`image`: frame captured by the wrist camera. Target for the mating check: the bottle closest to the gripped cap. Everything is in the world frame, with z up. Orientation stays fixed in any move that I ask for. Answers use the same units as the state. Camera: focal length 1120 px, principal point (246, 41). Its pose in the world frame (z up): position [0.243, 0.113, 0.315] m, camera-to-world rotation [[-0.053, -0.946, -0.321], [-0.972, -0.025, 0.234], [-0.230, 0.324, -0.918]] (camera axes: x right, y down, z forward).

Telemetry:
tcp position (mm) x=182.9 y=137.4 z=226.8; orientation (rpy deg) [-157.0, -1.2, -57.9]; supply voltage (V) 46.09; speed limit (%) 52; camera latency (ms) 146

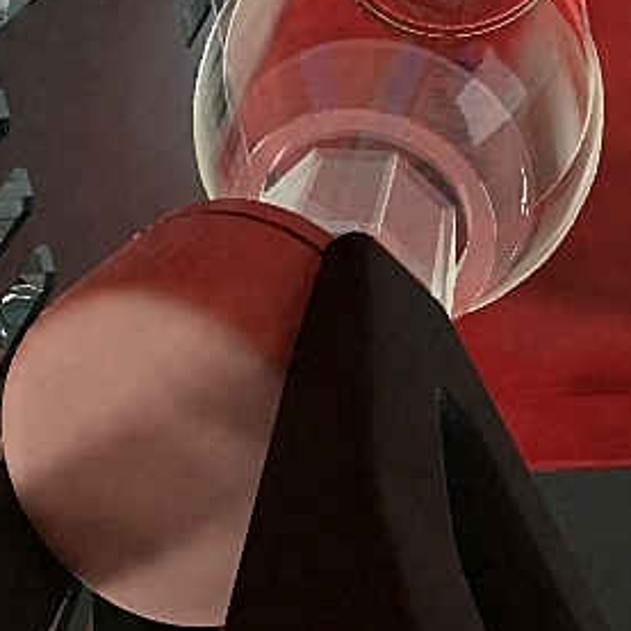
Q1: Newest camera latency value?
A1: 146 ms

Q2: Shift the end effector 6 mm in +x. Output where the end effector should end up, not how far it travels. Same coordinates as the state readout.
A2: x=188.9 y=137.4 z=226.8
